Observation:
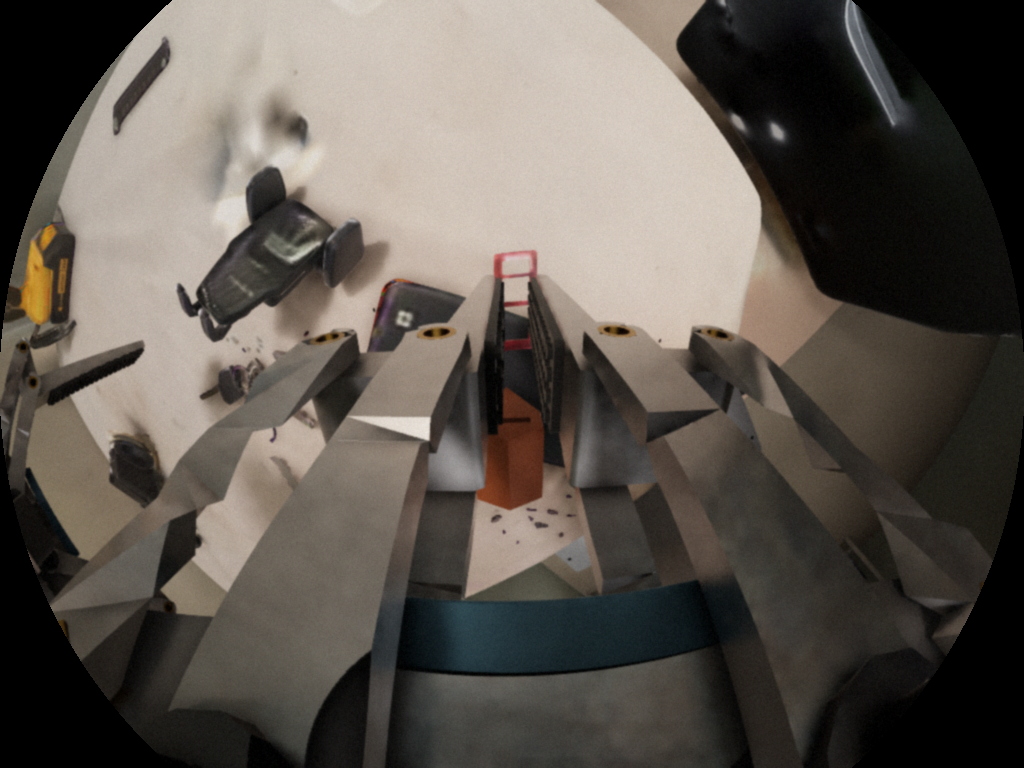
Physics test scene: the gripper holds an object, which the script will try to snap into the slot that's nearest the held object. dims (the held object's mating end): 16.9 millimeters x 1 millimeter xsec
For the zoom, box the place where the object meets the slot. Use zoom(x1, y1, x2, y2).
zoom(300, 210, 630, 540)
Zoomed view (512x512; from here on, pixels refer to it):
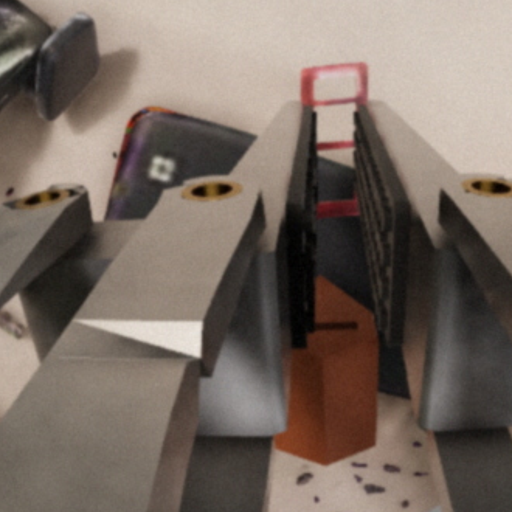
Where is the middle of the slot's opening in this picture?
[321, 326]
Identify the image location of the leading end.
[334, 217]
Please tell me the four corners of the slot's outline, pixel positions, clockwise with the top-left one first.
[286, 323], [357, 321], [358, 329], [285, 331]
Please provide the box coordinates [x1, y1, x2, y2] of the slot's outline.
[285, 321, 358, 331]
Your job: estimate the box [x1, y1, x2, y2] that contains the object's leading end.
[302, 214, 365, 220]
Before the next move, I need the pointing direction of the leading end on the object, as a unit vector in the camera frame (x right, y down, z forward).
[0.03, 0.88, 0.46]
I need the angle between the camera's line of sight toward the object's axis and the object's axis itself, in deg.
68 degrees
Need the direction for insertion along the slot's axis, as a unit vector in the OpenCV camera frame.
[0.02, 0.94, 0.34]
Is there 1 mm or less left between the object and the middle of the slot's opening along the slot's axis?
No
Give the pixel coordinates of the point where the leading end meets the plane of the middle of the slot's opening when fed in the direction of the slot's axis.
[335, 335]
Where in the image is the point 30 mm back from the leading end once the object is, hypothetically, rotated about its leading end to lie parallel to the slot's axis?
[332, 100]
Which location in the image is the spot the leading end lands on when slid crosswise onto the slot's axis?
[318, 211]
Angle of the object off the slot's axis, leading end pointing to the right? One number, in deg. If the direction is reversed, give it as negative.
1
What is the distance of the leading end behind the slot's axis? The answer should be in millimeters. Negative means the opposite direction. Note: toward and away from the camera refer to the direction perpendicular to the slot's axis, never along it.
-5.9
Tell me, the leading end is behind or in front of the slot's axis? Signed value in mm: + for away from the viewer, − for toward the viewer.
-5.9
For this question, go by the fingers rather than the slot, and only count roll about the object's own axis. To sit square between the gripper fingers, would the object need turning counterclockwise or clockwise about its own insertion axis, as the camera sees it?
Clockwise
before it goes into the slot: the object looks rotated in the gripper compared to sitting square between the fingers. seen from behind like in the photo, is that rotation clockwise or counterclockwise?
counterclockwise
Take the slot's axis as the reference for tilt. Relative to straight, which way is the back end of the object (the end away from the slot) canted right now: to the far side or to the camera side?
Camera side
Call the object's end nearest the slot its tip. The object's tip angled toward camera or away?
away
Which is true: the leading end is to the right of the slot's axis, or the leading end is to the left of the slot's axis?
Right
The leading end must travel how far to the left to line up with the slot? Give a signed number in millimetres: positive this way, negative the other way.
4.0
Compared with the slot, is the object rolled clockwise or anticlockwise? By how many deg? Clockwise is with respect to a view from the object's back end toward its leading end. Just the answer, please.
Anticlockwise, 6 degrees
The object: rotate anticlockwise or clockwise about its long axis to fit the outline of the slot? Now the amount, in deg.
Clockwise, 6 degrees
